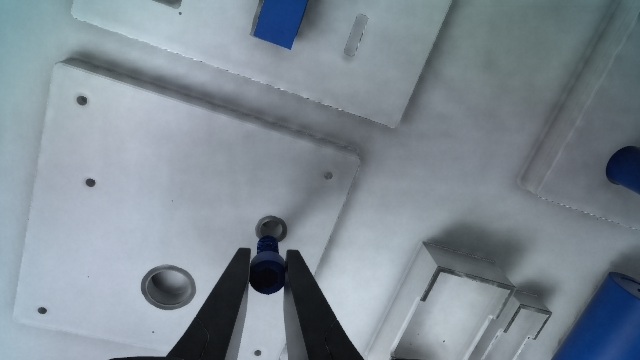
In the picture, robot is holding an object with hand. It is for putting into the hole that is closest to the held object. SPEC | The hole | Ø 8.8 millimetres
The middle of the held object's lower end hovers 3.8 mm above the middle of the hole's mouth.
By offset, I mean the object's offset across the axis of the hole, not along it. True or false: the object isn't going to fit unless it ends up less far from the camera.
True

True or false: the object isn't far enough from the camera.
False

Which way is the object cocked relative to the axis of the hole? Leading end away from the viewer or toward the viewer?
away

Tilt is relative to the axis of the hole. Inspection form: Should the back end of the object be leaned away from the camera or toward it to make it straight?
The back end should be leaned 8° away from the camera.

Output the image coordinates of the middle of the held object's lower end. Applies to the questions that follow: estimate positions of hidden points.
[267, 244]

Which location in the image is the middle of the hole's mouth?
[271, 230]

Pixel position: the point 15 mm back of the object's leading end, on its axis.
[267, 260]

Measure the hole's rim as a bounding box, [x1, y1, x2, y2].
[260, 220, 282, 239]

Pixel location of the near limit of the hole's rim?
[270, 220]

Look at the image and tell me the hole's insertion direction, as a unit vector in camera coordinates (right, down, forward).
[-0.12, -0.37, 0.92]

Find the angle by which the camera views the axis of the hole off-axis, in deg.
28 degrees

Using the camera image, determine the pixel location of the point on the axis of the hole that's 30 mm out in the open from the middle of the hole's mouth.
[272, 272]

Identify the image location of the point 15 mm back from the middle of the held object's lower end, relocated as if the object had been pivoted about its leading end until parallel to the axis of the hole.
[268, 265]

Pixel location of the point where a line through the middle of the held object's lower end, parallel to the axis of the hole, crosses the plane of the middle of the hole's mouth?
[267, 239]

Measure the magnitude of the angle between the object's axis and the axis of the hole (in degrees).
8 degrees
